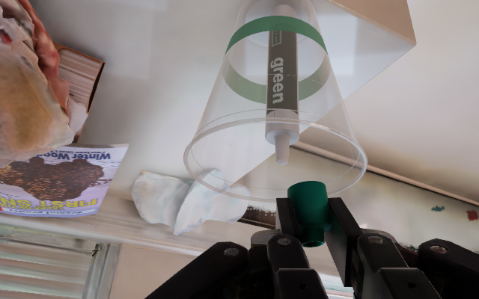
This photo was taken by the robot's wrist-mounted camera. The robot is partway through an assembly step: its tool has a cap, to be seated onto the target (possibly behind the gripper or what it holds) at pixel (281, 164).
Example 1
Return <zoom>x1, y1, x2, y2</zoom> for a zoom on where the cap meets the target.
<zoom>240, 130, 350, 240</zoom>
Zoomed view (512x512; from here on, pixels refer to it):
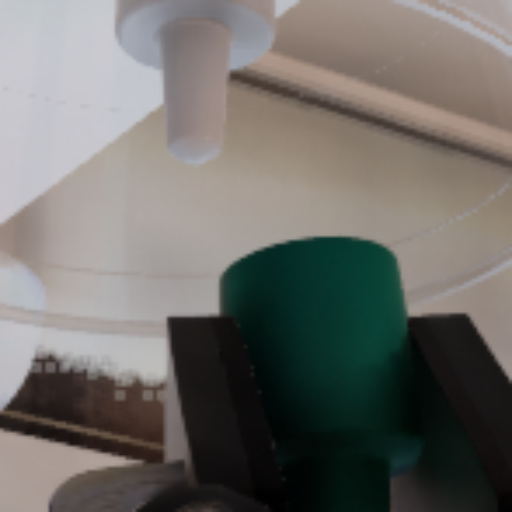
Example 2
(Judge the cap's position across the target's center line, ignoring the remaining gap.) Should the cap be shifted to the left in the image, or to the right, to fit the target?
It should be shifted to the left.
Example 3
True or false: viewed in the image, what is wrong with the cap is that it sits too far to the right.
True
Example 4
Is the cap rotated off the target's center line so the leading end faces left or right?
left
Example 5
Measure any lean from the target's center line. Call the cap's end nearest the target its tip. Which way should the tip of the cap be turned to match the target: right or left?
Right
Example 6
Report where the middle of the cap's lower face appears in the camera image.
[306, 269]
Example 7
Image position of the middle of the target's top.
[194, 160]
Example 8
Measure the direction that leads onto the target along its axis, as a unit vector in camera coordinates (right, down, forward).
[0.07, -0.87, 0.48]
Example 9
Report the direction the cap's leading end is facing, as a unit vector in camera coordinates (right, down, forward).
[0.00, -0.86, 0.52]
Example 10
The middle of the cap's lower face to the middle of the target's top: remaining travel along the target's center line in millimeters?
12.7 mm
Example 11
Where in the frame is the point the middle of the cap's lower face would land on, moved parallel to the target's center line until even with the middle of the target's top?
[303, 158]
